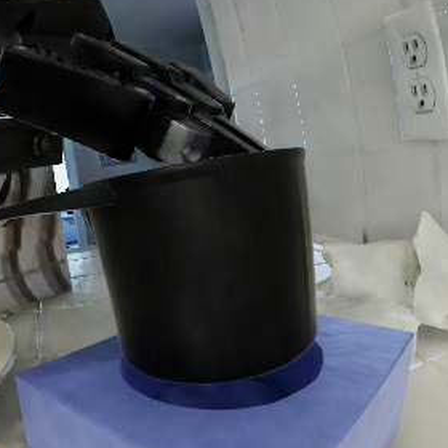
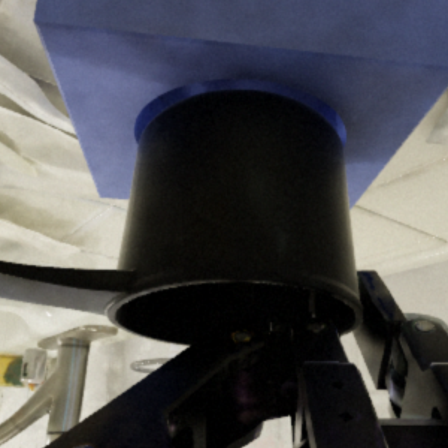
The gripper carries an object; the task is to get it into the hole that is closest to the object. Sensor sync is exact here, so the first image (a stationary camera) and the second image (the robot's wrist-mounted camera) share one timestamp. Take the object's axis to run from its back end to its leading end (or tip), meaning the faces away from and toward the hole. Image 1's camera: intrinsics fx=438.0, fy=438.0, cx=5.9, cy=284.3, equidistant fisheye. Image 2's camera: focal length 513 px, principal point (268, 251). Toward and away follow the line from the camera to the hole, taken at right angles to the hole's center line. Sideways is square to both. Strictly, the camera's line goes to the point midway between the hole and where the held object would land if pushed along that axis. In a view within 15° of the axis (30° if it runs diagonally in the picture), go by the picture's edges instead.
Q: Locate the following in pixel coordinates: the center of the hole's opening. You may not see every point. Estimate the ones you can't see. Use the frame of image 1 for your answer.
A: (222, 355)

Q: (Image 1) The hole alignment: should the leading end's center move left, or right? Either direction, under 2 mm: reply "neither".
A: neither

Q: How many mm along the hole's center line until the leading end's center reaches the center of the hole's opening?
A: 3.2 mm

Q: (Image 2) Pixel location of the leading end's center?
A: (241, 151)

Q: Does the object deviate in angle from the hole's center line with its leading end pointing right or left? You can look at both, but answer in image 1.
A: Right

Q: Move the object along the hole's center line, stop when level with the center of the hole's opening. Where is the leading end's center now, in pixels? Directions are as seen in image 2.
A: (241, 143)

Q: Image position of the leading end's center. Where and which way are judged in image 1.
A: (220, 346)

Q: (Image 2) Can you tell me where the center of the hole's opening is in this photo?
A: (241, 144)

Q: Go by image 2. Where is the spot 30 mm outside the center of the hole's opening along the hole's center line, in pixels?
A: (239, 223)

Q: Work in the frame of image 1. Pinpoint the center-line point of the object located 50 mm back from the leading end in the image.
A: (200, 202)

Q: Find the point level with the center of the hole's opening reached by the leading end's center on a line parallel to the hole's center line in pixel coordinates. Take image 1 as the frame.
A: (220, 355)

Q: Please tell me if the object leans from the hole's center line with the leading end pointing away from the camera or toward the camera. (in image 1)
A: Toward

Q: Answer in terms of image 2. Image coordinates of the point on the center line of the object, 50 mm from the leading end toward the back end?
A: (240, 286)

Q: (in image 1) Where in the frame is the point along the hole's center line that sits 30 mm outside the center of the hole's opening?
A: (220, 271)
